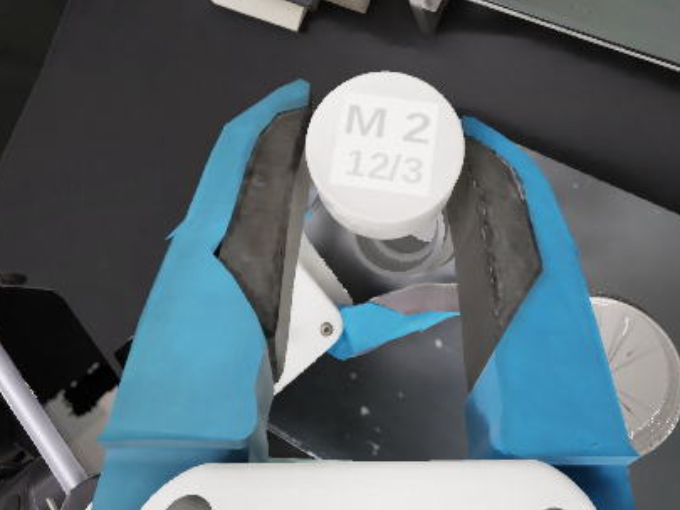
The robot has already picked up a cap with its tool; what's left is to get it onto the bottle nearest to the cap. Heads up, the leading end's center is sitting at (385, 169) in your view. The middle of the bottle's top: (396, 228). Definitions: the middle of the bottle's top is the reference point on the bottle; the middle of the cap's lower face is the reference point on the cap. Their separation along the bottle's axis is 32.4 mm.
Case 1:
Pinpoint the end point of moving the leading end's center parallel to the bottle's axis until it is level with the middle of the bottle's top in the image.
(401, 170)

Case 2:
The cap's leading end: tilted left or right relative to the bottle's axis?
left

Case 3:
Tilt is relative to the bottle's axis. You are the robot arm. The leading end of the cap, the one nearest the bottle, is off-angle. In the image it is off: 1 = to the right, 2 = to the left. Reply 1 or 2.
2

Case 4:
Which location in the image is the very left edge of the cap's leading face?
(315, 166)

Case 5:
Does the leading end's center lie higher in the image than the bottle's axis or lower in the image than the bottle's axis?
higher

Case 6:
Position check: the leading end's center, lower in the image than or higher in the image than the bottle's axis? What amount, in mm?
higher, 20.7 mm

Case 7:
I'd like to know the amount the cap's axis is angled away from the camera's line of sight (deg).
14°

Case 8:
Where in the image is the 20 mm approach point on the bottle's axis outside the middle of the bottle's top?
(385, 234)

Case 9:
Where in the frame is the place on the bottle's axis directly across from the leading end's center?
(378, 239)

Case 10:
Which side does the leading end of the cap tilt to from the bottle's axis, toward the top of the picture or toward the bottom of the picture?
down

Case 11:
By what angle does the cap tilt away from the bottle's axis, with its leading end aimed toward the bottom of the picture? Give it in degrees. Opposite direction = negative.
13

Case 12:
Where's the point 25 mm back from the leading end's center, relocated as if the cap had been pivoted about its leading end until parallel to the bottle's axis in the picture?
(366, 166)
